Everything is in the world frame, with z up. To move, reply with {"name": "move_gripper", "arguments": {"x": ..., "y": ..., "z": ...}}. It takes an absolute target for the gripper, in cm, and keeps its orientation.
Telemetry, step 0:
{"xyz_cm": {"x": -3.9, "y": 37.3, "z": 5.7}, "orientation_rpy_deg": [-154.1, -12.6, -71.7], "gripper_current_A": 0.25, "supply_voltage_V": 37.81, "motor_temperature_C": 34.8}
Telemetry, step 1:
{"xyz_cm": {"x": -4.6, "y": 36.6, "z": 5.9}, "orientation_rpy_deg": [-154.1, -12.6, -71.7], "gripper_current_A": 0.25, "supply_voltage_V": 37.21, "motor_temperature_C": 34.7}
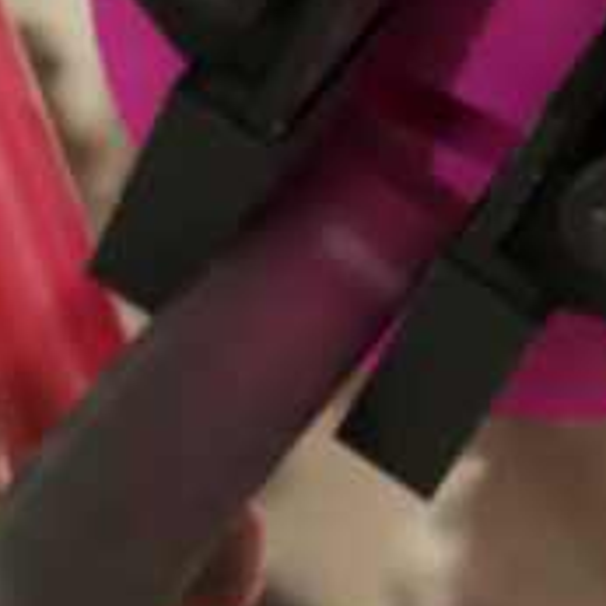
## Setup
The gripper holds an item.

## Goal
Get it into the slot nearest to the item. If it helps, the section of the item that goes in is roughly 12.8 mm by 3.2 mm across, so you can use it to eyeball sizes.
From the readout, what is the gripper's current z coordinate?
5.9
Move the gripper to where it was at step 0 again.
{"name": "move_gripper", "arguments": {"x": -3.9, "y": 37.3, "z": 5.7}}
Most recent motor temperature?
34.7 C
